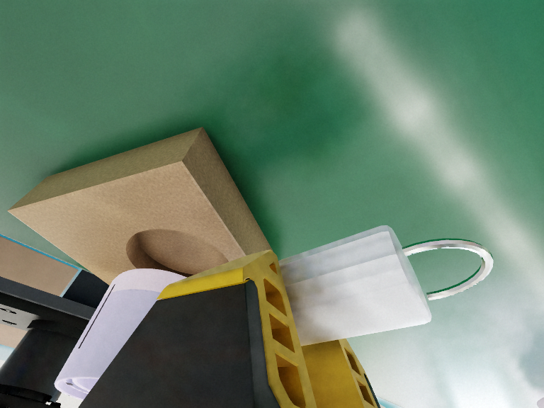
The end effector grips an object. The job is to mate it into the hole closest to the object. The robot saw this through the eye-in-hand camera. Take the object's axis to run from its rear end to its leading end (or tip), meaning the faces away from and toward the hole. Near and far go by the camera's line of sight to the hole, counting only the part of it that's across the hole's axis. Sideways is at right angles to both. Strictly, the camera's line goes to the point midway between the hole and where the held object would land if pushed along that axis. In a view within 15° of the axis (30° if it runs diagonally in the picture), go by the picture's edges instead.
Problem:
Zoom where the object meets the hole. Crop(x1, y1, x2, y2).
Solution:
crop(100, 170, 280, 350)
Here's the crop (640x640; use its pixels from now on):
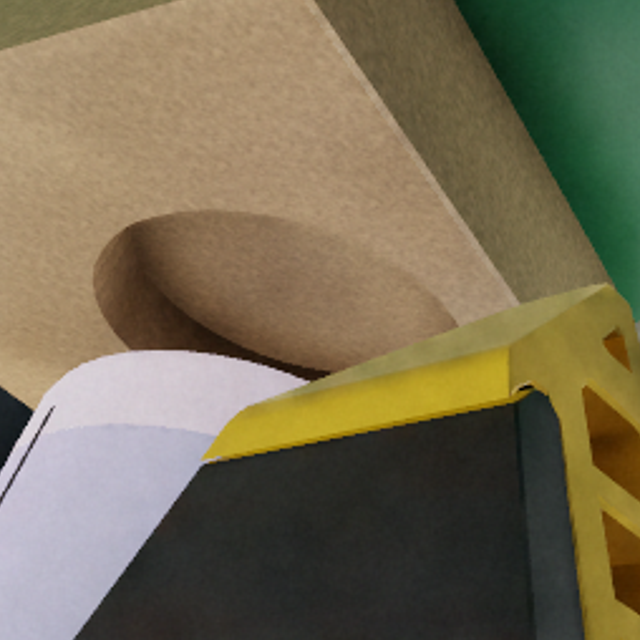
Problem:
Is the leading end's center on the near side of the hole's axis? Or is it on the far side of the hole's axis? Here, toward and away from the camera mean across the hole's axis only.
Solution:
far side
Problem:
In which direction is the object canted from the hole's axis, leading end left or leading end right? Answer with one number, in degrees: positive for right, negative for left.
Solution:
-1
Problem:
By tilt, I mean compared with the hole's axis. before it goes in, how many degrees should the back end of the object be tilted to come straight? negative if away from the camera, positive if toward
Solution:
-2°
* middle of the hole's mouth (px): [284, 335]
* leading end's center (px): [233, 448]
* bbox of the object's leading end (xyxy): [49, 345, 408, 529]
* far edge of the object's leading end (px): [204, 517]
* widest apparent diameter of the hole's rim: 387 px
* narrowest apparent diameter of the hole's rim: 199 px
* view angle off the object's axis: 64°
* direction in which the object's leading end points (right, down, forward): [0.06, -0.67, 0.74]
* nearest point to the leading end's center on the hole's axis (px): [247, 423]
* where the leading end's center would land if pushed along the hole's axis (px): [269, 362]
